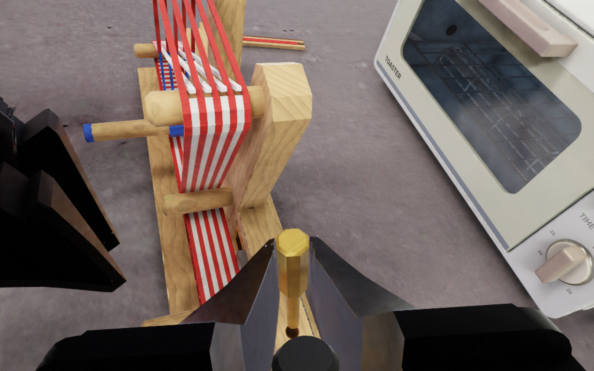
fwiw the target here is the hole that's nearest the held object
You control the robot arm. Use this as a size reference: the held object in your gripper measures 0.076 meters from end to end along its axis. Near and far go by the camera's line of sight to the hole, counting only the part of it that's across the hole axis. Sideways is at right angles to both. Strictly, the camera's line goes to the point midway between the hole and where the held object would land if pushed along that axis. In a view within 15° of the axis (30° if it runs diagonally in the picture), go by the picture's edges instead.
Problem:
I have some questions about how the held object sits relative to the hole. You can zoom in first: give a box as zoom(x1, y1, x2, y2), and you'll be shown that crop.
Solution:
zoom(240, 271, 340, 371)
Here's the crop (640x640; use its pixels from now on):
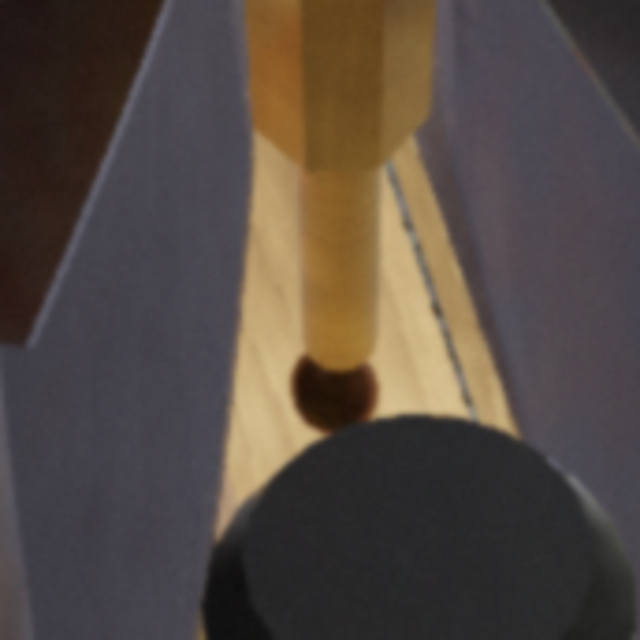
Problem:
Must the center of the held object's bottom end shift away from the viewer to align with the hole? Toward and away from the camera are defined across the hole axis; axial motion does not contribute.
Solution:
yes
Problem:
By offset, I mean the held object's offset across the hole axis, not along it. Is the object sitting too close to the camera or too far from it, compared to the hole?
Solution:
Too close
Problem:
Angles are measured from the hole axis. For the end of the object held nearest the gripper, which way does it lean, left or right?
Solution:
left
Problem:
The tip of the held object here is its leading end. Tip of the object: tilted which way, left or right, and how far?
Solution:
11° to the right
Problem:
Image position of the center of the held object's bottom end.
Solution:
(339, 339)
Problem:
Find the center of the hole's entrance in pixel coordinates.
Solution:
(335, 388)
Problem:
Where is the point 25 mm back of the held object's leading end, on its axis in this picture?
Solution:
(338, 204)
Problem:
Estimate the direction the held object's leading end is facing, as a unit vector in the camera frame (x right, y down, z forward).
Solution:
[0.00, 0.67, 0.75]
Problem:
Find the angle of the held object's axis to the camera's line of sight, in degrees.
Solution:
21
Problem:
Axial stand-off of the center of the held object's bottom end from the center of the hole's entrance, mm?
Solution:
21.7 mm
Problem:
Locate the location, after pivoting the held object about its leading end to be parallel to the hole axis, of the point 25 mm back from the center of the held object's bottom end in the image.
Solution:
(407, 225)
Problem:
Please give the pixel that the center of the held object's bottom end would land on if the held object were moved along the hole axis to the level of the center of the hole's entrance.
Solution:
(292, 421)
